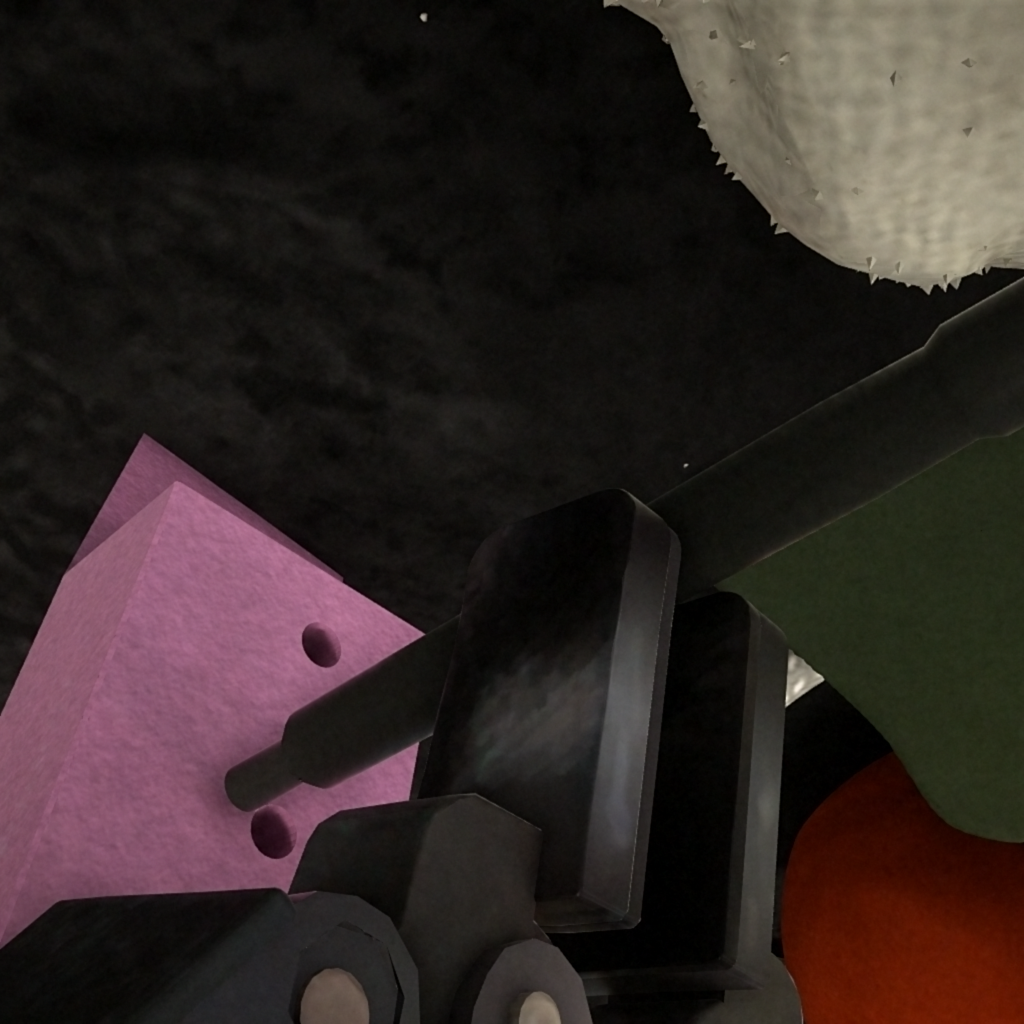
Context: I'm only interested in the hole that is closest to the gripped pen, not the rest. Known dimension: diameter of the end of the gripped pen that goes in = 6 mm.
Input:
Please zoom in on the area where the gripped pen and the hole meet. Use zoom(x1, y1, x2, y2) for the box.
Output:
zoom(20, 660, 380, 1020)
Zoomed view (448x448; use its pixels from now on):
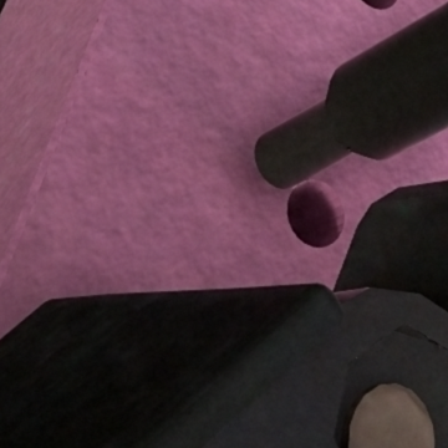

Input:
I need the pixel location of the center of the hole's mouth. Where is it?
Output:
(316, 213)

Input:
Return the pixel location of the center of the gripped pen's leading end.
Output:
(278, 159)

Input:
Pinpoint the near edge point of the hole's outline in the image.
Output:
(290, 226)

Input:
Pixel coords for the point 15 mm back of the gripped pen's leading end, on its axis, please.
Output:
(382, 101)

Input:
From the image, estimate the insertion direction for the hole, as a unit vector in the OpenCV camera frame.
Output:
[-0.69, 0.42, 0.59]

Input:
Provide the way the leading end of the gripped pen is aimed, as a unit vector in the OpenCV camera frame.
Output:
[-0.75, 0.47, 0.46]

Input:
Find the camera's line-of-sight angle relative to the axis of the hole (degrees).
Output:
37°

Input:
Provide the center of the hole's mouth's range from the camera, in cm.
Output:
16.1 cm

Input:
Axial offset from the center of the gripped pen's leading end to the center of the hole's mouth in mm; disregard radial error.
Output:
5.6 mm

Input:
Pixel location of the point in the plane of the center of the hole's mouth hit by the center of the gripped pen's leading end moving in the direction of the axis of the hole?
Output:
(247, 175)

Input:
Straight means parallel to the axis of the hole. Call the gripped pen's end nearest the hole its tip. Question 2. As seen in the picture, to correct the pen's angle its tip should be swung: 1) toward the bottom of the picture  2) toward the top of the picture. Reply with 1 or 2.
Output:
2

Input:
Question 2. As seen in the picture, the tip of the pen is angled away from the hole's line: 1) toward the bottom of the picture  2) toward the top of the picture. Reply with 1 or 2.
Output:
1

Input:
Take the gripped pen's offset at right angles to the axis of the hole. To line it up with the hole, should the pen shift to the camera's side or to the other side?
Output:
the other side

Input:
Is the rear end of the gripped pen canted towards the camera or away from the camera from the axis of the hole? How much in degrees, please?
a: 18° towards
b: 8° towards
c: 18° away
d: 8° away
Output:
d
